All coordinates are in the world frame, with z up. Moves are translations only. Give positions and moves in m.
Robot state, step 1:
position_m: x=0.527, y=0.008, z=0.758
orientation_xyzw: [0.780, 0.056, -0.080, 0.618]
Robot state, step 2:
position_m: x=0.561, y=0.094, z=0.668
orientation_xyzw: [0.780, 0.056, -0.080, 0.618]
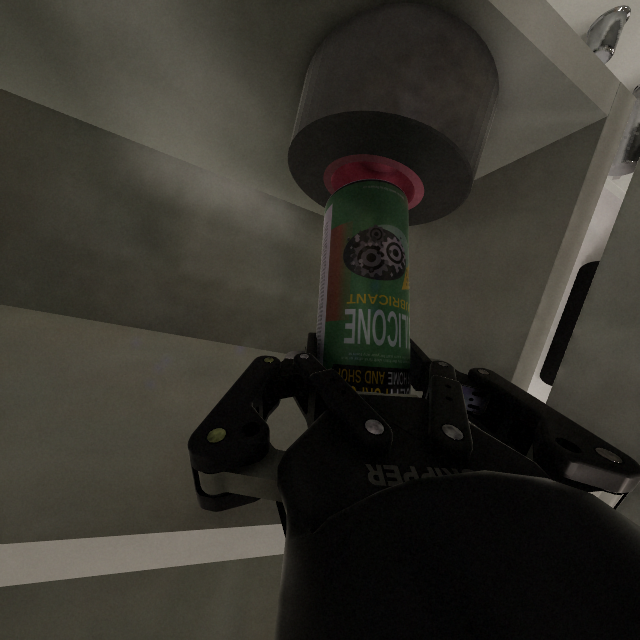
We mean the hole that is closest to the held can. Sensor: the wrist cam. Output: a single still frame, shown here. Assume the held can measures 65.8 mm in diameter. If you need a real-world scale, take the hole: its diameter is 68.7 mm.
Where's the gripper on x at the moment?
0.561
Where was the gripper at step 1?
x=0.527, y=0.008, z=0.758
